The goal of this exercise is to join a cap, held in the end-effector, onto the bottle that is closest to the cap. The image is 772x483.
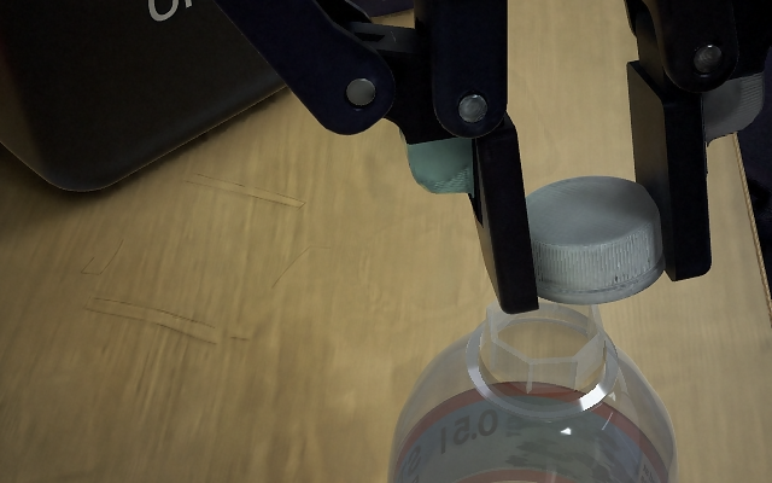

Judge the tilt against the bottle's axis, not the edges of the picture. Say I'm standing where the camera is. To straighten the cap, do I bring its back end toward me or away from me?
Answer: Toward
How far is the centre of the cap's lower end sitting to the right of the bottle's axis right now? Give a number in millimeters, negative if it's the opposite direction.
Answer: 7.5
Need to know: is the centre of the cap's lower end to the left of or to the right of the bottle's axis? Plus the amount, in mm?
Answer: 7.5 mm right
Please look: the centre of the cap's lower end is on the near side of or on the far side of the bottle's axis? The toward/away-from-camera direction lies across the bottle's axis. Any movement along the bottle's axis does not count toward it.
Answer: far side
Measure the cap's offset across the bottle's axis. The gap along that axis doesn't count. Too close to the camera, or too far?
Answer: Too far.
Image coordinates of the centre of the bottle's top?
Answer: [545, 320]
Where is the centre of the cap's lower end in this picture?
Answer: [590, 263]
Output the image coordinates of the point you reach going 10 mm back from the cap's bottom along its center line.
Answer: [585, 218]
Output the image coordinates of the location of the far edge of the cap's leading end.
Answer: [595, 225]
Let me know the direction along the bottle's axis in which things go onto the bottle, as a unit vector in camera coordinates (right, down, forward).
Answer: [0.03, 0.73, 0.68]
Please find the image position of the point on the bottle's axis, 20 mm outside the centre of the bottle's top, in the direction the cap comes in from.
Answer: [551, 245]
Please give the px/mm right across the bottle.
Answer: 5.2
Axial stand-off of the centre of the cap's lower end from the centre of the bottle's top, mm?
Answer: 9.3 mm
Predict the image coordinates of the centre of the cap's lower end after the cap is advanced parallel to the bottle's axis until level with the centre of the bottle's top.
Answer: [586, 297]
